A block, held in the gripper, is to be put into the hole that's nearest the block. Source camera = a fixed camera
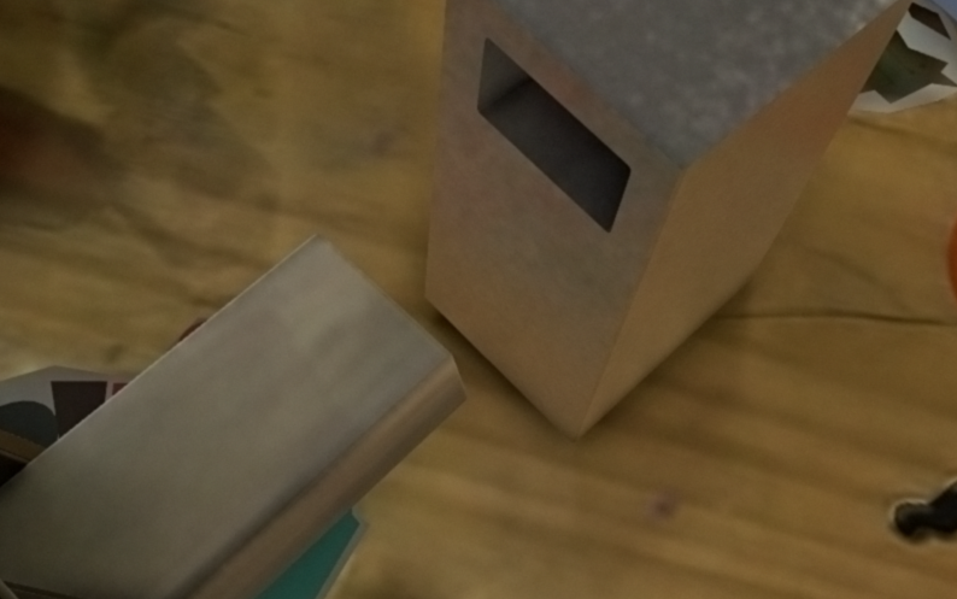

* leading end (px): [395, 315]
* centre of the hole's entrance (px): [549, 137]
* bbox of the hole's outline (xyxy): [476, 35, 632, 234]
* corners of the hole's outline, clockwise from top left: [485, 35], [632, 168], [609, 234], [476, 110]
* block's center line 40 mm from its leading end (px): [118, 557]
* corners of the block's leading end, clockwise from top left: [317, 229], [454, 355], [470, 398], [344, 280]
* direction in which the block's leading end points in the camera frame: [0.65, -0.64, 0.41]
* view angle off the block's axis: 81 degrees
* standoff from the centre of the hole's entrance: 25.7 mm
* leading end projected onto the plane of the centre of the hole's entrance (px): [543, 205]
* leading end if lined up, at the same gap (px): [389, 250]
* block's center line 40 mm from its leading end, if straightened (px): [96, 539]
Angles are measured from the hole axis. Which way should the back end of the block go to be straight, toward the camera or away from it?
Toward the camera, by 8°.
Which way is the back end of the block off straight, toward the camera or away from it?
Away from the camera, by 8°.
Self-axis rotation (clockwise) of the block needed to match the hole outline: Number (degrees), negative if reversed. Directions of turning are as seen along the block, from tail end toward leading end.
6
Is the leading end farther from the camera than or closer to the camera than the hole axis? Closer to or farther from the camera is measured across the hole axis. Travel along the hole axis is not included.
farther
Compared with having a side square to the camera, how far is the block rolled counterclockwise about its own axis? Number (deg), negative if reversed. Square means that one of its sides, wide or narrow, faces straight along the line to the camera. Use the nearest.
25
